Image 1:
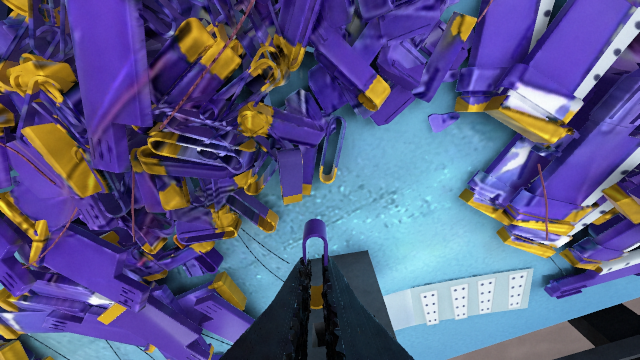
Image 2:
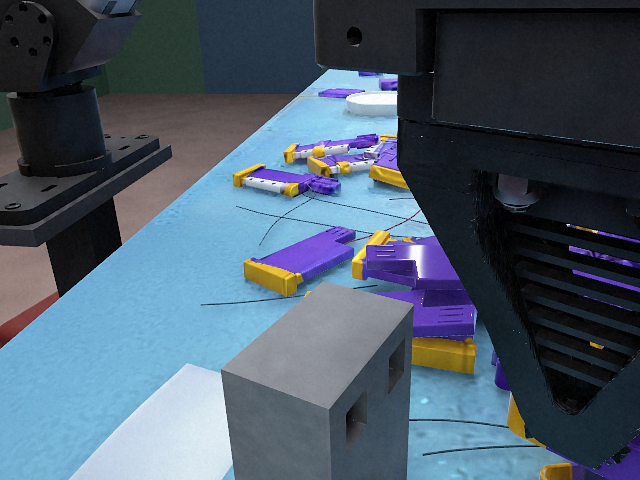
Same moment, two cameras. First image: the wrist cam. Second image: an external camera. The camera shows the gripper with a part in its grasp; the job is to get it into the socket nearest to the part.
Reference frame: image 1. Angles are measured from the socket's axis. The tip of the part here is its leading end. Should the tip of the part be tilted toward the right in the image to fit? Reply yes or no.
yes
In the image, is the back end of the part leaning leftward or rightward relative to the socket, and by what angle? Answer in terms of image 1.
Rightward, 10°
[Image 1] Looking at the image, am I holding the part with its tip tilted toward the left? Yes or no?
Yes
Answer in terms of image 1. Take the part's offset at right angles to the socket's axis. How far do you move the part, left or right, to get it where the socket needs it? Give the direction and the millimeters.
2 mm left
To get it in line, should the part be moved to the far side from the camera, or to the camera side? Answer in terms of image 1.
To the far side from the camera, 4 mm.
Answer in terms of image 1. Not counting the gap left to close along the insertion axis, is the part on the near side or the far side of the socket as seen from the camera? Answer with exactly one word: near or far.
near
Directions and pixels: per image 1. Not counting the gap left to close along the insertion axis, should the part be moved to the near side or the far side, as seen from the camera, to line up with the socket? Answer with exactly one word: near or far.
far
